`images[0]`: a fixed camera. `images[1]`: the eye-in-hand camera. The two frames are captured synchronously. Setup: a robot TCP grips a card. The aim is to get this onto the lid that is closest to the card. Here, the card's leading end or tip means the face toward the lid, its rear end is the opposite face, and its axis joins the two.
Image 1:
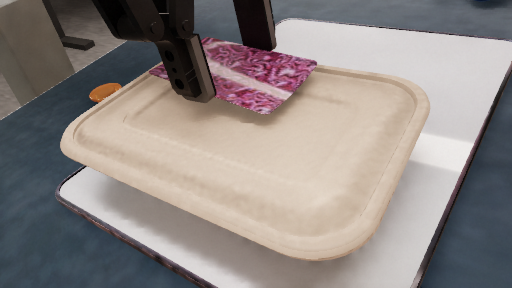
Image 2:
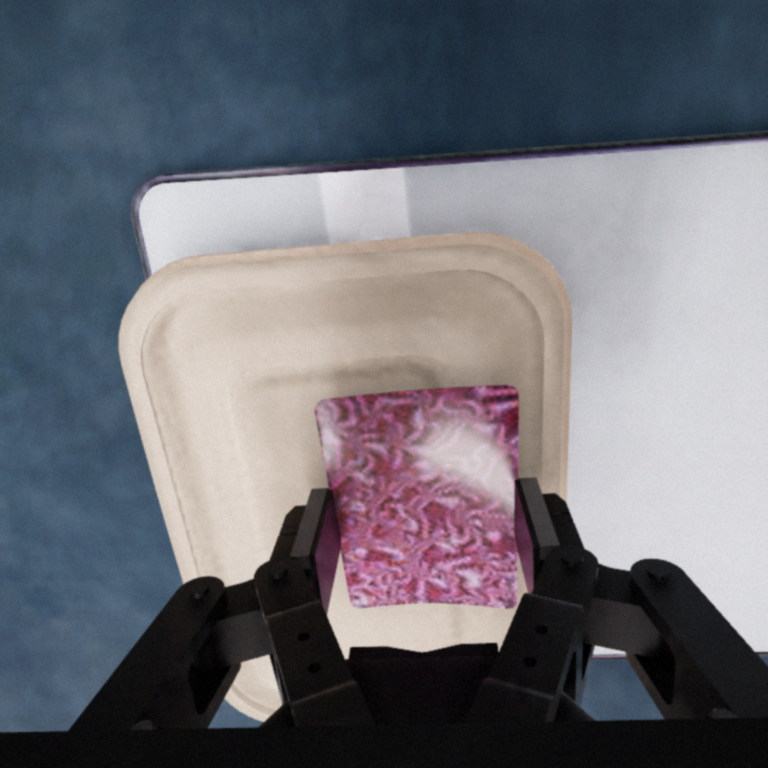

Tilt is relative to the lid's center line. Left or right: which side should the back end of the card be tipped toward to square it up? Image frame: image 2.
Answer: Left
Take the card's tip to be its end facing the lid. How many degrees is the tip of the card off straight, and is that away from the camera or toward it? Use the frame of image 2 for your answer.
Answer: 5.7°, toward the camera
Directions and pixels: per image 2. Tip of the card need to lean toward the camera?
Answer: No
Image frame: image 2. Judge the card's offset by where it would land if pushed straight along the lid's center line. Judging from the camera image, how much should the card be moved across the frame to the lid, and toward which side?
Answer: 22.4 mm toward the left
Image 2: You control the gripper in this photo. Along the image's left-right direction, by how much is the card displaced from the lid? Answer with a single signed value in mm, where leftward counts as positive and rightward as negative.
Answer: -22.4 mm
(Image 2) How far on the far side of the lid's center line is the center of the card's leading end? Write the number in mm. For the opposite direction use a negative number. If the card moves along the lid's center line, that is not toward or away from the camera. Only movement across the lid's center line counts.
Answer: -22.0
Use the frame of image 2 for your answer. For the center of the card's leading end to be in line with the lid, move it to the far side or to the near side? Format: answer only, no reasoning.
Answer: Far side
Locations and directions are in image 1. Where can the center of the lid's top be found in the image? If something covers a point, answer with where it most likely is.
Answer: [236, 115]
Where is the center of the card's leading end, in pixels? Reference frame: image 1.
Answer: [234, 71]
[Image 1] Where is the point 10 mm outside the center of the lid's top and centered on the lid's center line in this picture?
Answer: [233, 100]
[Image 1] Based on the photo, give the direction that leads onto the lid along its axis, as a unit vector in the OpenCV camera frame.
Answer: [0.16, 0.78, 0.60]
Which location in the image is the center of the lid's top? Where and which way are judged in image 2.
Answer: [358, 535]
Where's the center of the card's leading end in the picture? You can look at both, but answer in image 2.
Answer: [429, 507]
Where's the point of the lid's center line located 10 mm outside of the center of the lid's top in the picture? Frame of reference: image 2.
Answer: [356, 554]
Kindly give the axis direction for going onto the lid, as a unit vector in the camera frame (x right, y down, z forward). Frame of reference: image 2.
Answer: [0.06, -0.43, 0.90]
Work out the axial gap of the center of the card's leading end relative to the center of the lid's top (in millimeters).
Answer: 11.0 mm
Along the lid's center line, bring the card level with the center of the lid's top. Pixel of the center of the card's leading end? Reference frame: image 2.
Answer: [429, 487]
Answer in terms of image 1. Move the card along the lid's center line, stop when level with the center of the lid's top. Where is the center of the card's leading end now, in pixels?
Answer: [237, 87]
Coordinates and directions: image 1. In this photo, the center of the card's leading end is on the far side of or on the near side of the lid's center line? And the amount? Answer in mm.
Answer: Far side, 31.2 mm
